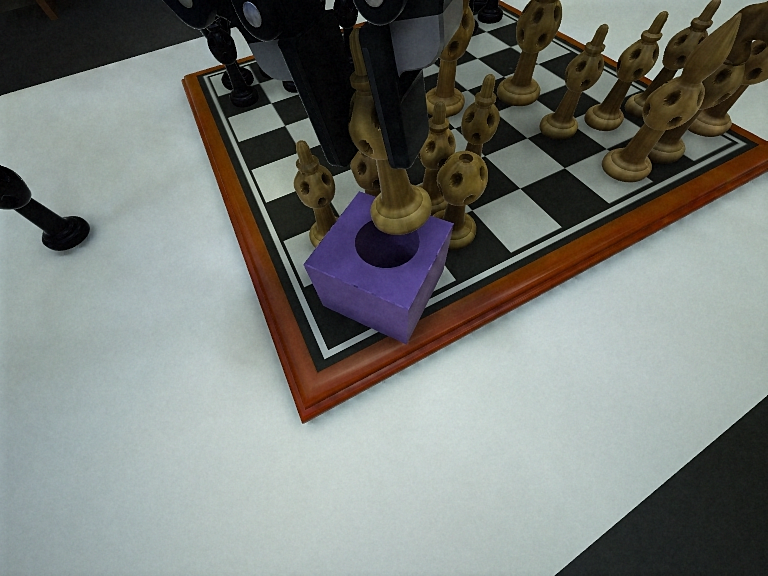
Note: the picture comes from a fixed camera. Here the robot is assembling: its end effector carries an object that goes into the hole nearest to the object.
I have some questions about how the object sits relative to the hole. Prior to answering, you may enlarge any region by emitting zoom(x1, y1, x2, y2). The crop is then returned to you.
zoom(220, 0, 650, 430)
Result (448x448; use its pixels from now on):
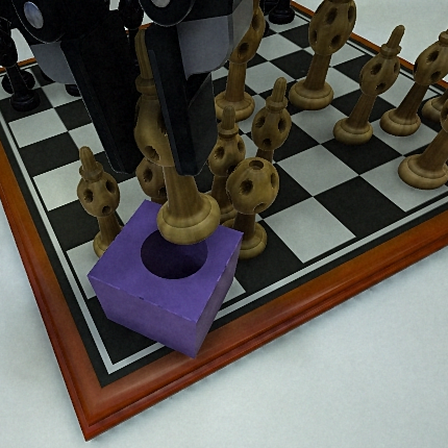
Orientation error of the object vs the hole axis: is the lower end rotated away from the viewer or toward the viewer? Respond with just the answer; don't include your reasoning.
Toward
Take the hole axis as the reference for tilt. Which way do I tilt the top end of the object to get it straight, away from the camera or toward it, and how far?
Toward the camera, 4 degrees
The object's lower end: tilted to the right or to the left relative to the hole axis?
Right
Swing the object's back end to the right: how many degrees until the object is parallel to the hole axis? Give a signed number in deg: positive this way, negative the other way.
10
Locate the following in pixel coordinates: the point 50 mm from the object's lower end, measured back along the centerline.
[160, 103]
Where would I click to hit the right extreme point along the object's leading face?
[220, 217]
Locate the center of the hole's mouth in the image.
[174, 251]
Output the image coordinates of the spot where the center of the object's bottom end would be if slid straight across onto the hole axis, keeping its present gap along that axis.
[173, 236]
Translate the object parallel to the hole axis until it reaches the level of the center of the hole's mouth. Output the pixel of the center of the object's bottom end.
[189, 237]
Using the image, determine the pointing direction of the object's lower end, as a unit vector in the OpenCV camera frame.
[0.22, 0.54, 0.81]
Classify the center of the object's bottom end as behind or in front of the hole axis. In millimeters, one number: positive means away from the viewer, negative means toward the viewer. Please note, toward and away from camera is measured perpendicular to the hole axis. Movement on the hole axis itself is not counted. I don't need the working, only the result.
7.6
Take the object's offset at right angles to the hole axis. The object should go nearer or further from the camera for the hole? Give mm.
Nearer, 7.6 mm.
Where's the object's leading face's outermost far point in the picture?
[188, 202]
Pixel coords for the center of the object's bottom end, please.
[189, 222]
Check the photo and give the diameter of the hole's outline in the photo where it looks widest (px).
67 px
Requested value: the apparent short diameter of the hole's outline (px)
53 px
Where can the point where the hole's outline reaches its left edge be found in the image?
[140, 252]
